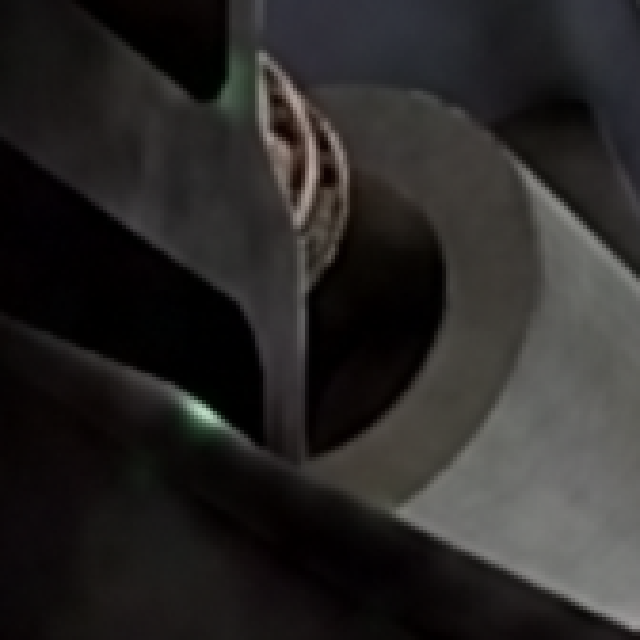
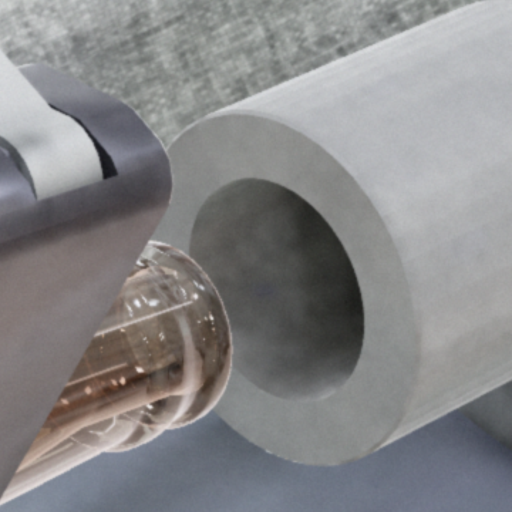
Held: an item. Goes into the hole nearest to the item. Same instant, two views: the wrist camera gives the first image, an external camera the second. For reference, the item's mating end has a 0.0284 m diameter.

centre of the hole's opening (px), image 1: (292, 313)
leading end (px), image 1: (225, 218)
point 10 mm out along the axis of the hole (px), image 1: (243, 276)
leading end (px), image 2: (169, 329)
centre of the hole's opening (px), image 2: (275, 290)
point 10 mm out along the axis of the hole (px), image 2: (225, 313)
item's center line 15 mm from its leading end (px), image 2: (92, 355)
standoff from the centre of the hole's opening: 18 mm
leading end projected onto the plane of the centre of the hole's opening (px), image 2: (257, 288)
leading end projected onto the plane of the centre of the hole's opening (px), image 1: (312, 287)
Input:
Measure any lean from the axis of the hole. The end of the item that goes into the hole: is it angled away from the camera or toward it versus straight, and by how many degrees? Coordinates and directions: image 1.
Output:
Away from the camera, 6°
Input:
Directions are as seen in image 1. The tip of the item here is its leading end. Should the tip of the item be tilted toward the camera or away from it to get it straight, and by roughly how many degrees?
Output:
Toward the camera, 6°
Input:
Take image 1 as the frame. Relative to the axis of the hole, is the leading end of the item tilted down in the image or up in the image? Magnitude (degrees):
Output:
up, 1°
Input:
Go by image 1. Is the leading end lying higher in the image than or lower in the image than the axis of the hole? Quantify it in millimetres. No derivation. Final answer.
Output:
higher, 3 mm
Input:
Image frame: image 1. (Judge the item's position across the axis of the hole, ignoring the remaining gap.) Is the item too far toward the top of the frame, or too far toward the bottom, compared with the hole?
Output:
Too far toward the top
